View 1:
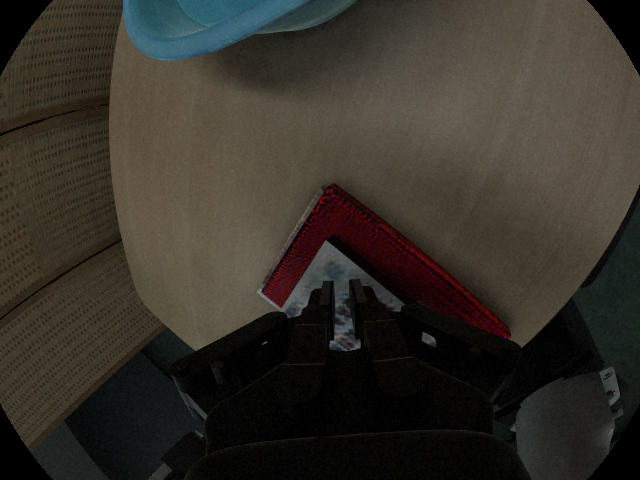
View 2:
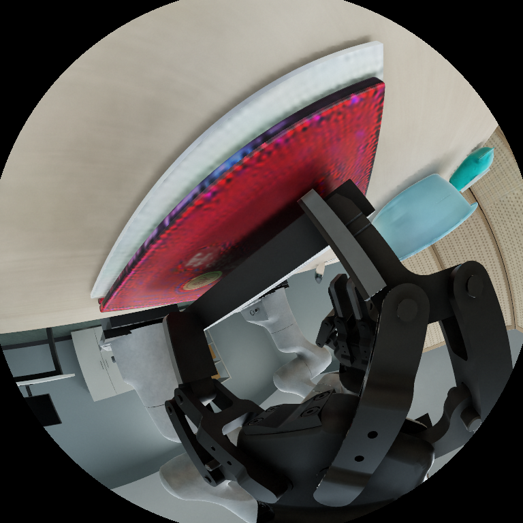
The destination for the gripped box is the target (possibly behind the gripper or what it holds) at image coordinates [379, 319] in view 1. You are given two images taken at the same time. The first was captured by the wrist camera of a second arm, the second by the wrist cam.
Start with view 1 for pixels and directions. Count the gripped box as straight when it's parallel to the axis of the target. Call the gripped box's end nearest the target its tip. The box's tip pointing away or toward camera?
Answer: away
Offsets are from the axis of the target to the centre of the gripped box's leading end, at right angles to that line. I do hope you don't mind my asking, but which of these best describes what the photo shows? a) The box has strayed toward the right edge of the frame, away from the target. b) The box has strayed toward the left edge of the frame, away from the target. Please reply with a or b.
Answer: b
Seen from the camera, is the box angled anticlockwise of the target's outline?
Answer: Yes
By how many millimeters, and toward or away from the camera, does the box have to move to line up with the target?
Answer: 5.2 mm away from the camera.
